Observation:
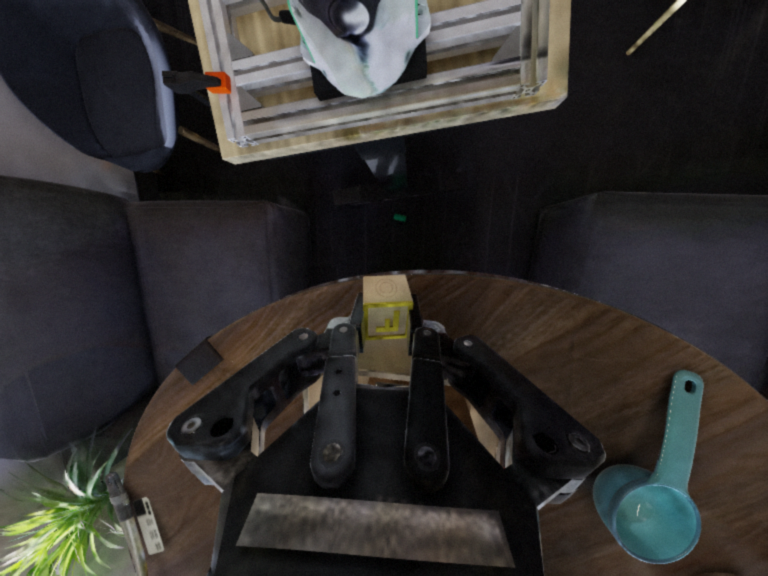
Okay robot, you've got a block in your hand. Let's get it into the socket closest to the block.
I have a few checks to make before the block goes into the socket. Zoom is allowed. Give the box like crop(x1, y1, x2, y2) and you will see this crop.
crop(250, 250, 480, 480)
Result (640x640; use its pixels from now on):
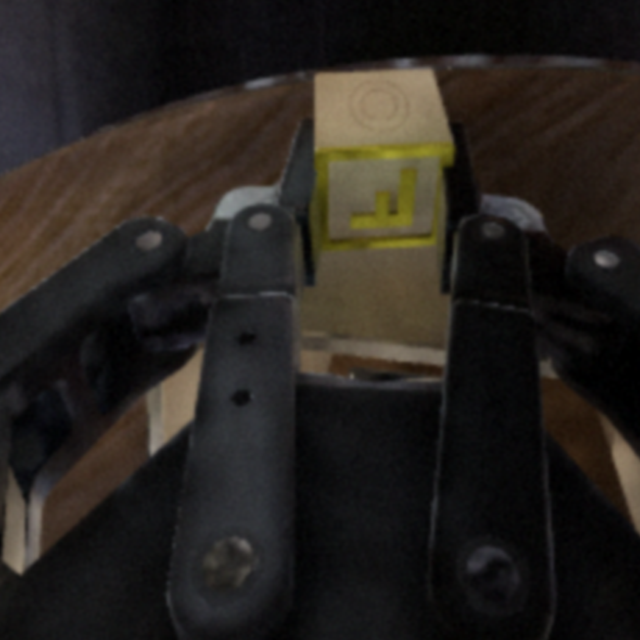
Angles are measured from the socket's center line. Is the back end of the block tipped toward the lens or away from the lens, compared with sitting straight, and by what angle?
Toward the lens, 23°
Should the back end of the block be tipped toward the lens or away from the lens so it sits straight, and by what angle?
Away from the lens, 23°
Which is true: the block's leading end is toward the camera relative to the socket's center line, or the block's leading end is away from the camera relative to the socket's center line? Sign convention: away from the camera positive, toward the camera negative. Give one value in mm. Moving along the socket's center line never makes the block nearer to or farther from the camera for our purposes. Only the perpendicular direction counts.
+4.4
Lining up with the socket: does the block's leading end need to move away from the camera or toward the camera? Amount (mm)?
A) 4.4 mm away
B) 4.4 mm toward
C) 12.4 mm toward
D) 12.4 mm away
B
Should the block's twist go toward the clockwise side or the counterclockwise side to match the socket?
clockwise
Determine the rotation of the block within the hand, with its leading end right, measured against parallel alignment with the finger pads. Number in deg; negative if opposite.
0
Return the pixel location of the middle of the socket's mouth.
(404, 415)
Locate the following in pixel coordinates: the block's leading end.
(375, 202)
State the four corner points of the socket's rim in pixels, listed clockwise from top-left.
(353, 369), (466, 381), (468, 473), (329, 455)
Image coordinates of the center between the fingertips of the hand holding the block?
(382, 148)
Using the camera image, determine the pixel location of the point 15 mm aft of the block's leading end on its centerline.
(375, 154)
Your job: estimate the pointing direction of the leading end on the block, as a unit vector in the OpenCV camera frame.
[0.00, 0.82, 0.57]
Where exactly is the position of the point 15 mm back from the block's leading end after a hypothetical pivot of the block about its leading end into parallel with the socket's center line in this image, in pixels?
(377, 143)
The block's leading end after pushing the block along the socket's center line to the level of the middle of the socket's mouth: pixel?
(368, 402)
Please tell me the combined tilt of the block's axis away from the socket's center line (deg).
23°
